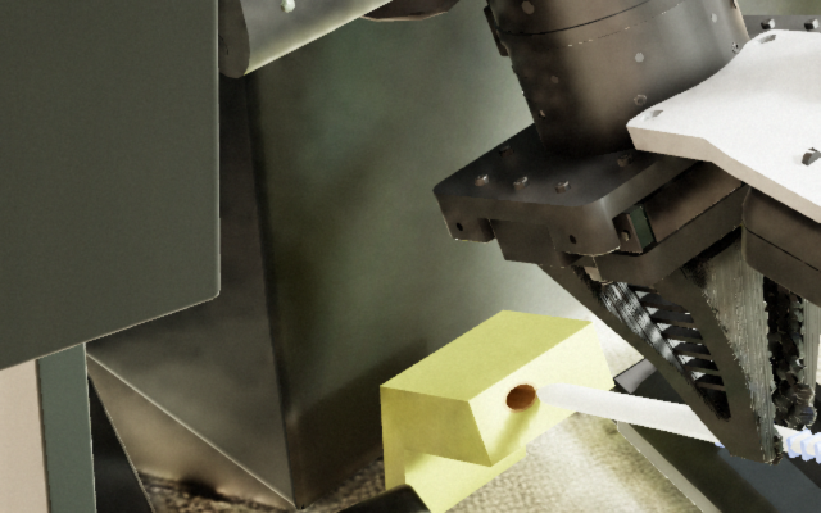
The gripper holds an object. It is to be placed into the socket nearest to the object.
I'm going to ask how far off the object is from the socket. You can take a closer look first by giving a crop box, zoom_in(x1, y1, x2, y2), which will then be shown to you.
zoom_in(480, 330, 630, 480)
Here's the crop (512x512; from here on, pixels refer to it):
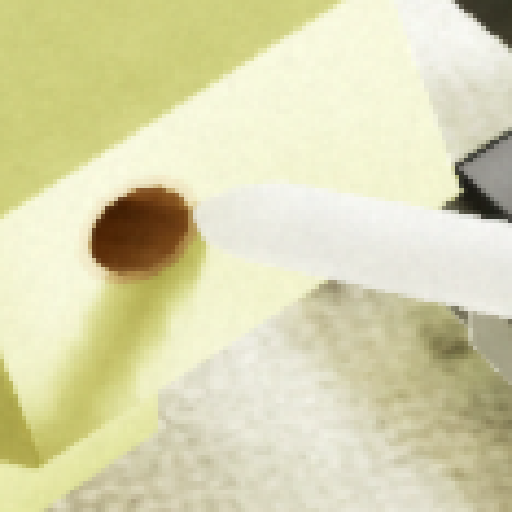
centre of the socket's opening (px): (139, 229)
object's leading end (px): (211, 210)
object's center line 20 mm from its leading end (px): (360, 239)
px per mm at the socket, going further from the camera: 9.3
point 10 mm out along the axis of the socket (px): (211, 242)
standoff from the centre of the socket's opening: 2.6 mm
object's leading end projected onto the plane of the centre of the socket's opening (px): (192, 207)
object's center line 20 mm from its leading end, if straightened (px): (359, 235)

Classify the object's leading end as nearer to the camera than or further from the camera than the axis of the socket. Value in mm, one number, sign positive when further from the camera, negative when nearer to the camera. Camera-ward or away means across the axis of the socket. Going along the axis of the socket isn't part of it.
5.3

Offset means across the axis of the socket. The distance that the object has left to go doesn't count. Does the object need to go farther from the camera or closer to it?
Closer to the camera, by 5.3 mm.

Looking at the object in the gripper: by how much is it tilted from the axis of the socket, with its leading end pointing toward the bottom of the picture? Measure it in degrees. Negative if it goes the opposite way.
-1.1

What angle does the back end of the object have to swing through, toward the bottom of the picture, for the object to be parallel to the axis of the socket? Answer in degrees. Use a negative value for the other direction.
-1.1
